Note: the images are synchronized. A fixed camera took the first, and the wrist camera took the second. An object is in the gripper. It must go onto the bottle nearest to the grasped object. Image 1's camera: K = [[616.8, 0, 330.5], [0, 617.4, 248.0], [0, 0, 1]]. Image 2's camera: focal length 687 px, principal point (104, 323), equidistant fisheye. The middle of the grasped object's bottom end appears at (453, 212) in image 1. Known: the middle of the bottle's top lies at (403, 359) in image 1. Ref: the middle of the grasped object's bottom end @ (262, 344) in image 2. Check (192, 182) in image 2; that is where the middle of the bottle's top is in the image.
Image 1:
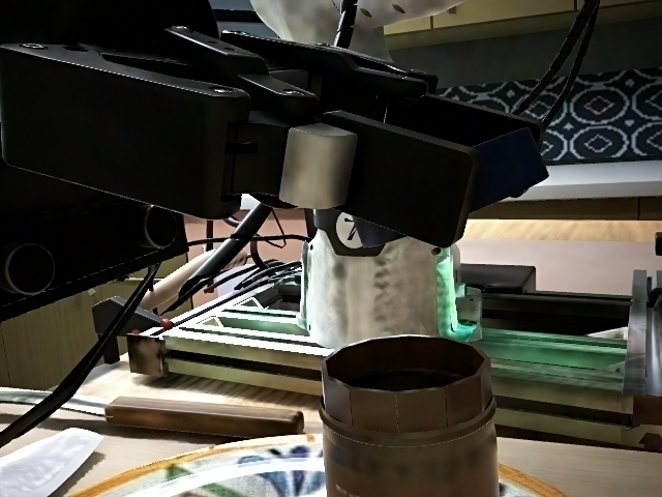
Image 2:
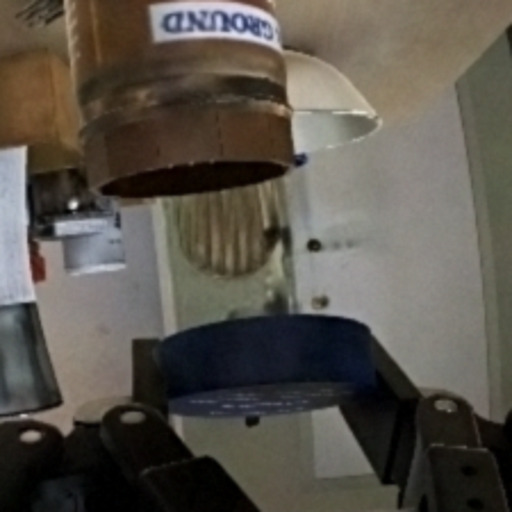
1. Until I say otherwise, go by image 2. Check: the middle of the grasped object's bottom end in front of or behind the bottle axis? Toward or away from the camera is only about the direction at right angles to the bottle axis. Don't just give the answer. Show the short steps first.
Image 2: leading end at (262, 344), bottle at (192, 182)
Image 1: leading end at (453, 212), bottle at (403, 359)
Let g be the gap along the axis, d the offset away from image 2's camera, and s the offset to the right in image 2
s ≈ 11.4 mm
In image 2 it looks 38.6 mm out along the axis: 0.99 g + 0.14 d - 0.01 s = 38.6
In image 1 it looks 15.0 mm across the axis (right is positive): 0.95 d + 0.31 s = 15.0
Solving: g = 37.4 mm, d = 12.1 mm
Final answer: Behind
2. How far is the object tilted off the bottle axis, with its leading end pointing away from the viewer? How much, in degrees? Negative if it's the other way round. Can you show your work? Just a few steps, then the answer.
If it were straight, the object would be seen about 96° from end-on
It's seen about 77° from end-on
Its tail end leans 96 - 77 = 19° toward the viewer, so its leading end points away from the viewer
Final answer: 19
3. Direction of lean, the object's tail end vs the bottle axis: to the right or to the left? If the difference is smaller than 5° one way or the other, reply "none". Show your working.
Leading end at (262, 344)
10 mm back along its center line: (265, 387)
If it were straight, that would be at (266, 387)
The difference has a component of 0.8 px to the left
At about 4.32 px/mm, that's 0.8 / 4.32 = 0.2 mm
Its tail end leans asin(0.2 / 10) = 1° that way, so its leading end points to the right
Final answer: none
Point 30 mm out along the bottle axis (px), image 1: (397, 247)
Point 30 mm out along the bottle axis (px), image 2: (208, 321)
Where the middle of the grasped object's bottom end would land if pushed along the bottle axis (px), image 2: (244, 183)
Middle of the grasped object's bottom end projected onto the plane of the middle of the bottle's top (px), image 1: (458, 348)
